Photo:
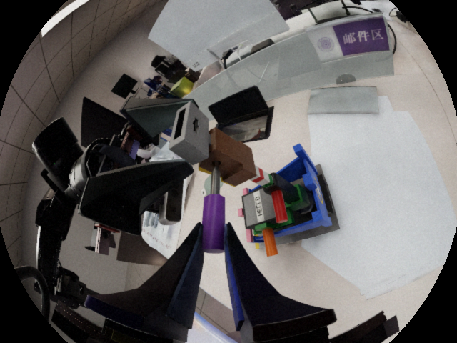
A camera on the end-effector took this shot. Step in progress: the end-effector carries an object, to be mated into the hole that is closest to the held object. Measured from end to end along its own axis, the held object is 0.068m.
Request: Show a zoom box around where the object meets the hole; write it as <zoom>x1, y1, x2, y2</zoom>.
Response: <zoom>190, 120, 290, 220</zoom>
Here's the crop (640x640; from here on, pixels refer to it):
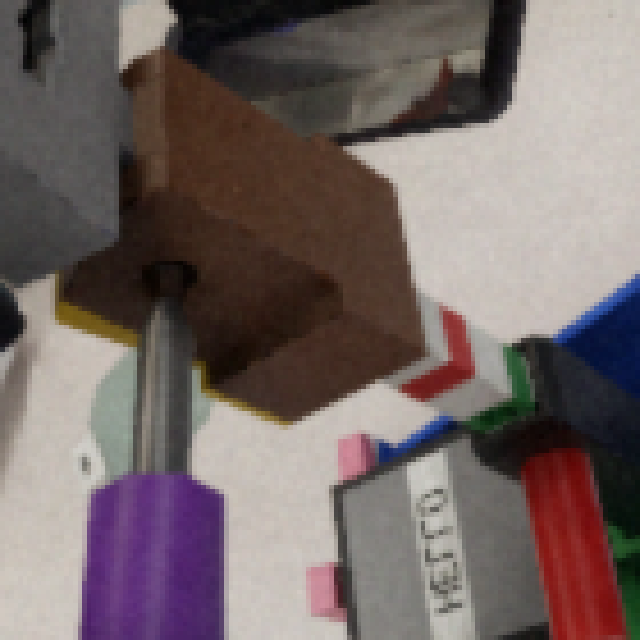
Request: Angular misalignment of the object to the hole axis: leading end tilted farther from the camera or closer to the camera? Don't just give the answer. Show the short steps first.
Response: If it were straight, the object would be seen about 56° from end-on
It's seen about 50° from end-on
Its tail end leans 56 - 50 = 6° closer to the camera, so its leading end points farther from the camera
Final answer: Farther
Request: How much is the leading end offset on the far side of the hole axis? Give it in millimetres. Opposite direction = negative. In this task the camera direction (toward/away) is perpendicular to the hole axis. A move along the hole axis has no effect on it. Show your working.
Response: Leading end at (168, 303), hole at (169, 281)
Gap along the axis ≈ 1.1 mm
Pushed straight in, it lands at (167, 296)
Its miss has a component of 15.3 px farther from the camera
Scale that way ≈ 4.41 px/mm
Offset = 15.3 / 4.41 = 3.5 mm
Final answer: 3.5
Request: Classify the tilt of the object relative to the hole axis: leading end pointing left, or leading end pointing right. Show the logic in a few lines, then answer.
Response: Leading end at (168, 303)
30 mm back along its center line: (159, 506)
If it were straight, that would be at (177, 518)
The difference has a component of 17.7 px left
At about 8.73 px/mm, that's 17.7 / 8.73 = 2.0 mm
Its tail end leans asin(2.0 / 30) = 4° that way, so its leading end points right
Final answer: Right
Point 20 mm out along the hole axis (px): (175, 420)
